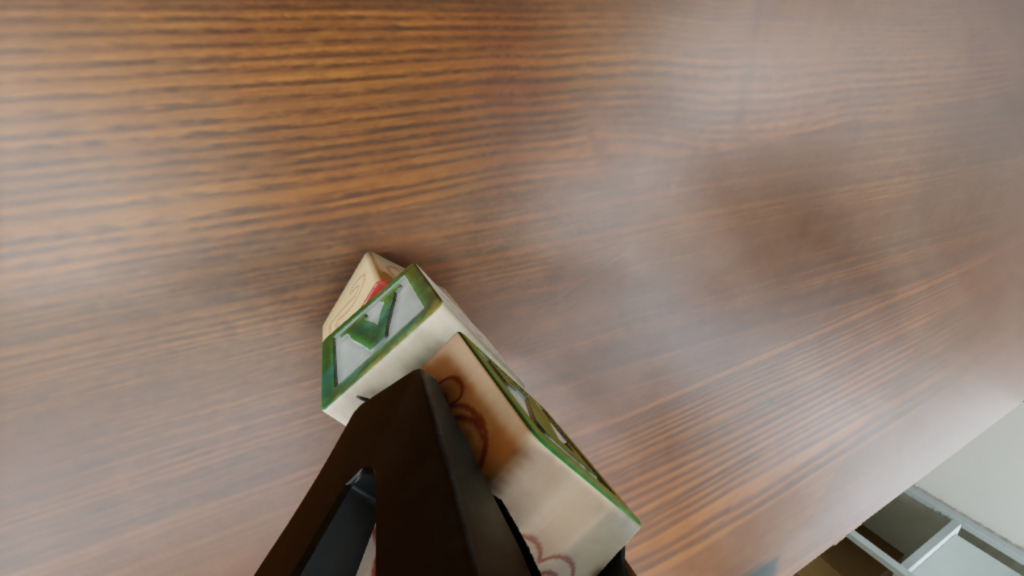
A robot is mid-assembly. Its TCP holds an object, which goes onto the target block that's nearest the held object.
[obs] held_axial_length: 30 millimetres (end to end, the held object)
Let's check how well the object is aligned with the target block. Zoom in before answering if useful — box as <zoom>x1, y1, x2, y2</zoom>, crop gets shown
<zoom>270, 146, 700, 576</zoom>
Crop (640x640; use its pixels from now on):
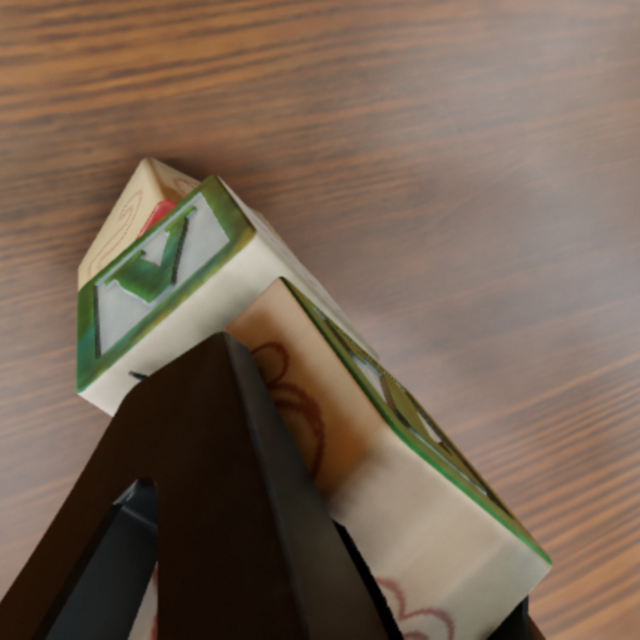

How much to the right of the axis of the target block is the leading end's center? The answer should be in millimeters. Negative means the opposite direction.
0.3

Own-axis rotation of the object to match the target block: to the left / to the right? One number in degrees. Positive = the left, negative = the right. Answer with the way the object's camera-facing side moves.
-2

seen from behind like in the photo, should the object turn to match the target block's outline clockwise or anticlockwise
clockwise

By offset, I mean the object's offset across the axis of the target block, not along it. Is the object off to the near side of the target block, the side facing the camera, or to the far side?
far

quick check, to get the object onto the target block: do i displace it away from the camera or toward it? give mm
toward the camera, 2.5 mm

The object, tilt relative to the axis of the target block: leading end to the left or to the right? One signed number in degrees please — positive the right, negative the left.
-1

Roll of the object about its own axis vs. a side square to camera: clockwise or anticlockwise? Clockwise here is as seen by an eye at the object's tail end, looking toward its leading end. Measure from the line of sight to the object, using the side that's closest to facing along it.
Anticlockwise

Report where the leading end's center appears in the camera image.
[267, 421]

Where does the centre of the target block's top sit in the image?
[247, 379]

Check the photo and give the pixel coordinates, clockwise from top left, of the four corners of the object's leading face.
[85, 457], [277, 269], [411, 393], [259, 549]

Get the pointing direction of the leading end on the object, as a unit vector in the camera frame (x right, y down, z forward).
[-0.42, -0.32, 0.85]

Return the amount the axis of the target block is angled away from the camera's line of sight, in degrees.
37°

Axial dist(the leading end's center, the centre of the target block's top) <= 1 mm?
No

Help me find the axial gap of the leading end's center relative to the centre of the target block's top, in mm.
6.6 mm

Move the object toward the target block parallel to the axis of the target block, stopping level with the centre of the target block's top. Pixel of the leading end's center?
[254, 391]
